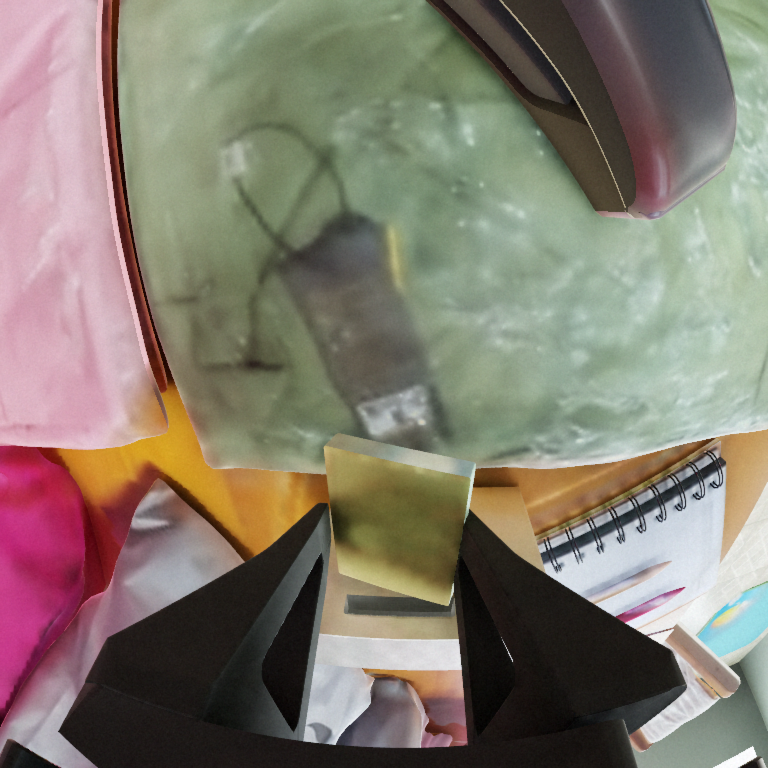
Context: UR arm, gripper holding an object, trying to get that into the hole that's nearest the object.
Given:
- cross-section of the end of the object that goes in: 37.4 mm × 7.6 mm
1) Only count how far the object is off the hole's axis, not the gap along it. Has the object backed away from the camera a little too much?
No

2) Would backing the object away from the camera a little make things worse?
No

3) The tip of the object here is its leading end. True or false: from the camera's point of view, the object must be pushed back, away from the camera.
True

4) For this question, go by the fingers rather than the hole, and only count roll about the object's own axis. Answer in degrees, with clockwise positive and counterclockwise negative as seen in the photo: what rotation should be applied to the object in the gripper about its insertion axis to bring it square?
-21°

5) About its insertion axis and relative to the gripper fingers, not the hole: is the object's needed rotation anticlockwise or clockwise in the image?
anticlockwise

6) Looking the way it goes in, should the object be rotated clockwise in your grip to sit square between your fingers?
No

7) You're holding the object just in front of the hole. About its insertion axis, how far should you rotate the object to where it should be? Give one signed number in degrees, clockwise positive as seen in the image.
-19°

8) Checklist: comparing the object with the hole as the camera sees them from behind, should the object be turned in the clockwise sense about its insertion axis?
No

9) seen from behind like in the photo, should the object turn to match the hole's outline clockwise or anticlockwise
anticlockwise

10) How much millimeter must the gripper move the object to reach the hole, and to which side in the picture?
1.6 mm to the right

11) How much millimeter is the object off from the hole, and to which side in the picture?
1.6 mm to the left
